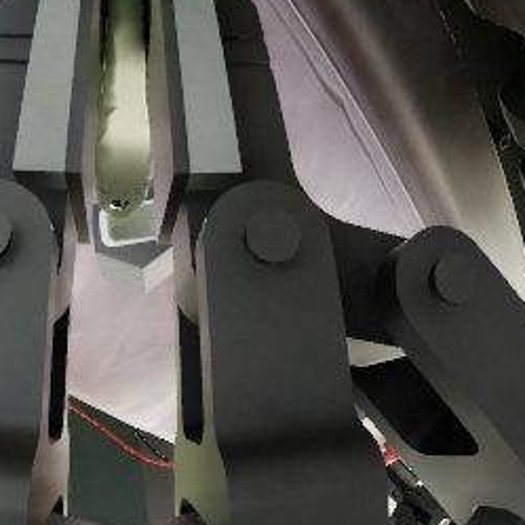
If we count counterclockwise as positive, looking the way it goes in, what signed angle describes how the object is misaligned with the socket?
-7.3°

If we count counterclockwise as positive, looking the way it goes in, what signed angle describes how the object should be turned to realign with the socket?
7.3°

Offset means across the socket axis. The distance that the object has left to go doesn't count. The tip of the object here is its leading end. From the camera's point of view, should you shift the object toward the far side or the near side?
The near side

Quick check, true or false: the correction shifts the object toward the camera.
True

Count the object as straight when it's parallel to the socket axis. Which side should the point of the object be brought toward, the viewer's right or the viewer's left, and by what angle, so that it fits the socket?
The viewer's right, 4.2°

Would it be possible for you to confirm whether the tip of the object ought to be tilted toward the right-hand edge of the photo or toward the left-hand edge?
It ought to be tilted toward the right-hand edge.

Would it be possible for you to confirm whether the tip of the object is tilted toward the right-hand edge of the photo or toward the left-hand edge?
It is tilted toward the left-hand edge.

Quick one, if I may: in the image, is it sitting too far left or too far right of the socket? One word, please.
left

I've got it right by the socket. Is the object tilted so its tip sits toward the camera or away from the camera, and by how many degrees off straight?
Tip away from the camera, 4.1°
